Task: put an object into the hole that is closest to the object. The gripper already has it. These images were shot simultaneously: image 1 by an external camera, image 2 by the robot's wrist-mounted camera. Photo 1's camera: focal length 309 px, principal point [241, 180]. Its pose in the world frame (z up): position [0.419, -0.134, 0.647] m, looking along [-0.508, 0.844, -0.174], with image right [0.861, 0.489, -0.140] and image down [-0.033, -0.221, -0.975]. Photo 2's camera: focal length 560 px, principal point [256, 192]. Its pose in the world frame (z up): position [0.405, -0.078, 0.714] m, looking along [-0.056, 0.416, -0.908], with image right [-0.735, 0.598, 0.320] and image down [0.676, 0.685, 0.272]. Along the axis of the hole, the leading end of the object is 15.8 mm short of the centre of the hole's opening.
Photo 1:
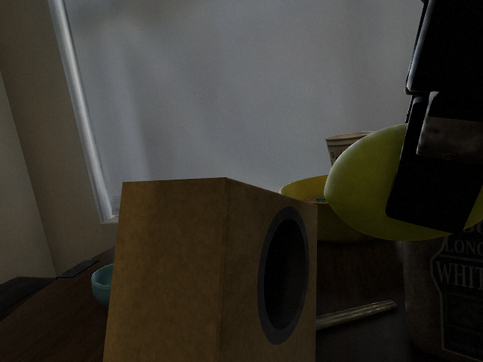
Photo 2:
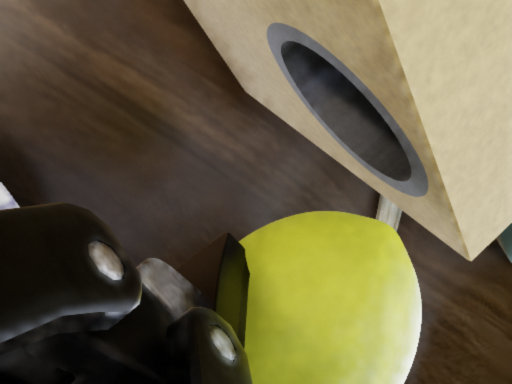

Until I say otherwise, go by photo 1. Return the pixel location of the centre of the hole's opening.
[287, 272]

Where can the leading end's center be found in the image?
[324, 194]

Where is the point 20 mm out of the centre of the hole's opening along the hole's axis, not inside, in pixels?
[333, 277]

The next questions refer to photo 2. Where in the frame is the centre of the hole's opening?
[343, 113]

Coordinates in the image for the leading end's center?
[391, 228]

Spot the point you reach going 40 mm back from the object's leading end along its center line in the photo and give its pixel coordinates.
[269, 363]

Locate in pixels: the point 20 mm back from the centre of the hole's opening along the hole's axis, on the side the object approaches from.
[288, 164]

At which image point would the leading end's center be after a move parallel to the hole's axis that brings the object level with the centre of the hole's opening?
[442, 180]

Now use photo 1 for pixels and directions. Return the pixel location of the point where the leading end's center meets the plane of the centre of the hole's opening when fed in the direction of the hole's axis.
[290, 194]

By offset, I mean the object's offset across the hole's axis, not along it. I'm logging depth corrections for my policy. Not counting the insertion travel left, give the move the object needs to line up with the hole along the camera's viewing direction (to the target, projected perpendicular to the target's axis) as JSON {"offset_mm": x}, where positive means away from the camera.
{"offset_mm": -0.9}

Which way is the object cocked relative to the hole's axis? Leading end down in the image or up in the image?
Down

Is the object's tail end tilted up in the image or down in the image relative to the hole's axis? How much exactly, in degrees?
Up, 6.8 degrees

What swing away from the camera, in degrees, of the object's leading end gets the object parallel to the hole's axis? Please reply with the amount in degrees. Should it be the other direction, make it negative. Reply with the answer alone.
-3.0

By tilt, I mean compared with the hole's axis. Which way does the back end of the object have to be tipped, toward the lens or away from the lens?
Away from the lens
